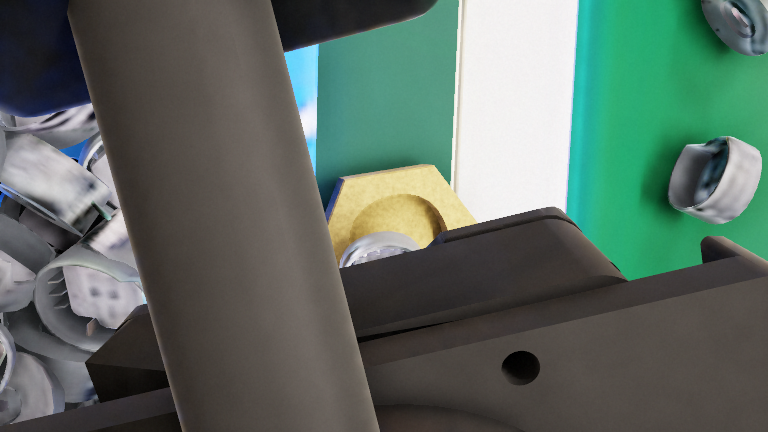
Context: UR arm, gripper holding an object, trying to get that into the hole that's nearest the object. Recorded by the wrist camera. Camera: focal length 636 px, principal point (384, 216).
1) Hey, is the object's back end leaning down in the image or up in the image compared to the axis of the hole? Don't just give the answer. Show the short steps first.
Leading end at (384, 279)
10 mm back along its center line: (387, 292)
If it were straight, that would be at (392, 286)
The difference has a component of 5.9 px down in the image
At about 3.72 px/mm, that's 5.9 / 3.72 = 1.6 mm
Its back end leans asin(1.6 / 10) = 9° that way, so its leading end points up in the image
Final answer: down
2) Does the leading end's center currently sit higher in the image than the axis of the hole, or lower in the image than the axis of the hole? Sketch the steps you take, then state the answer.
Leading end at (384, 279), hole at (401, 250)
Gap along the axis ≈ 8.0 mm
Pushed straight in, it lands at (379, 273)
Its miss has a component of 22.4 px down in the image
Scale that way ≈ 3.37 px/mm
Offset = 22.4 / 3.37 = 6.6 mm
Final answer: lower
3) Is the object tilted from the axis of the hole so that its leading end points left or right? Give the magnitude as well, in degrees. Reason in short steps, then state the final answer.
Leading end at (384, 279)
10 mm back along its center line: (387, 292)
If it were straight, that would be at (392, 286)
The difference has a component of 4.7 px left
At about 3.71 px/mm, that's 4.7 / 3.71 = 1.3 mm
Its back end leans asin(1.3 / 10) = 7° that way, so its leading end points right
Final answer: right, 7°
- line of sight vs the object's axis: 21°
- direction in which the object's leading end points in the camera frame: [-0.06, -0.26, 0.96]
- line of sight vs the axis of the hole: 15°
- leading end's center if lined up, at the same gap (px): (407, 254)
